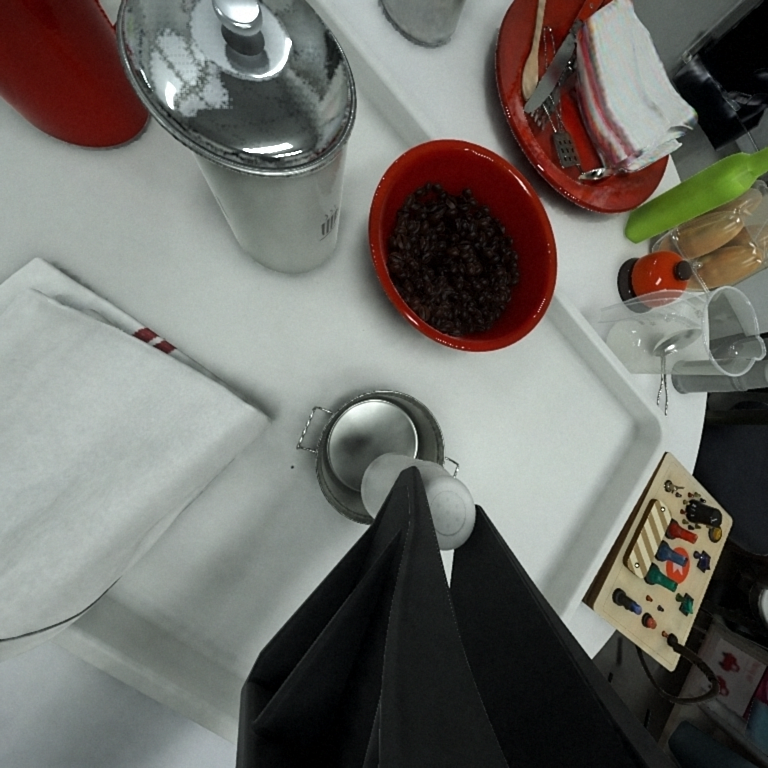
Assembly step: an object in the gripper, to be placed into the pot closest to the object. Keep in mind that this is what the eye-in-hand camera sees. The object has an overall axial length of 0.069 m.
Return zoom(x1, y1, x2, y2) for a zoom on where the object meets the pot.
zoom(250, 340, 570, 660)
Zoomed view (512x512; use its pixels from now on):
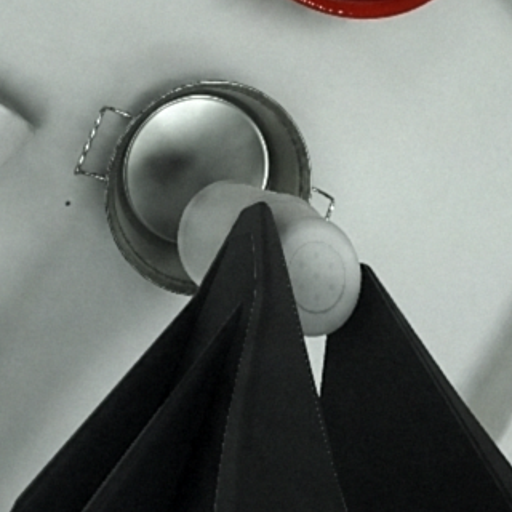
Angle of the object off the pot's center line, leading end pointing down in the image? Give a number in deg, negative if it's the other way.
12
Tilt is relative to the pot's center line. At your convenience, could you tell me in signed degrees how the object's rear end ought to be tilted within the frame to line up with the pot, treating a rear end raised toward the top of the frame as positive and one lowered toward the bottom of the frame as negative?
-12°
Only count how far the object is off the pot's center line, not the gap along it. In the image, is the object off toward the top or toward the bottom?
Bottom
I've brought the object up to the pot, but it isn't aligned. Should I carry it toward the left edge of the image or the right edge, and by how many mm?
The left edge, 1.9 mm
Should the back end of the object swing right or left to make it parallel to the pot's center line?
left
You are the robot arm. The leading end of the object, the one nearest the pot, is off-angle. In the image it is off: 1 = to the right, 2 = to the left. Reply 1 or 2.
2
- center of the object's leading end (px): [230, 235]
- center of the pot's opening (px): [216, 187]
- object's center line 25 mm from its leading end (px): [252, 246]
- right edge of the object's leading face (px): [278, 230]
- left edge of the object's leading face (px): [177, 241]
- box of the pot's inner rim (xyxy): [109, 83, 309, 293]
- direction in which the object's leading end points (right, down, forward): [-0.28, 0.24, 0.93]
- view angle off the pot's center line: 21 degrees
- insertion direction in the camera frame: [-0.25, 0.03, 0.97]
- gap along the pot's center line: 16.1 mm
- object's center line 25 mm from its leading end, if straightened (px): [250, 261]
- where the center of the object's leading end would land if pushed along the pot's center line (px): [220, 222]
